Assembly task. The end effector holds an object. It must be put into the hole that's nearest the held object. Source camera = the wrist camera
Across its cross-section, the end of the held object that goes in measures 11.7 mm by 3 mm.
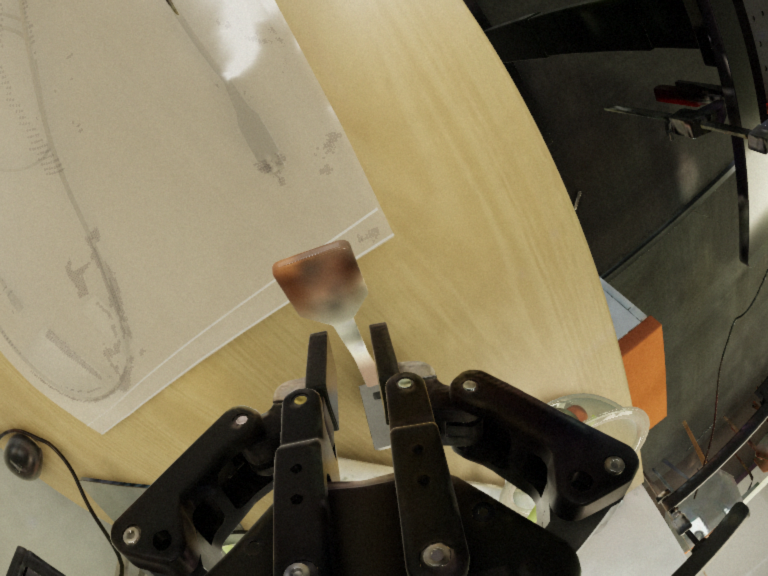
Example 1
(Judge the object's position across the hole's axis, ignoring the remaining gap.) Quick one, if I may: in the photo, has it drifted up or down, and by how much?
Down, 1.5 mm
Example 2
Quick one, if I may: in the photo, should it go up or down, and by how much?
Up, 1.5 mm
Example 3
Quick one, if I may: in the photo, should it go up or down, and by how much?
Up, 1.5 mm
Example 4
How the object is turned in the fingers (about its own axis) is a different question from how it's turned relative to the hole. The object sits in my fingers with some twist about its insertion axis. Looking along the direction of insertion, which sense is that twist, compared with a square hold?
Counterclockwise
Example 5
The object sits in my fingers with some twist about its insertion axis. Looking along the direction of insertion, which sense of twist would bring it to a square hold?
Clockwise
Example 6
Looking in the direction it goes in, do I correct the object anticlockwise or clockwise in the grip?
clockwise
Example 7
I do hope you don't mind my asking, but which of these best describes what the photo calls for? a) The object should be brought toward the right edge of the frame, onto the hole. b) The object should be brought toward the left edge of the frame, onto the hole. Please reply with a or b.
b
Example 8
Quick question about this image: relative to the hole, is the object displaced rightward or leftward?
It's displaced rightward.
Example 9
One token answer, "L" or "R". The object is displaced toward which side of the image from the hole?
R
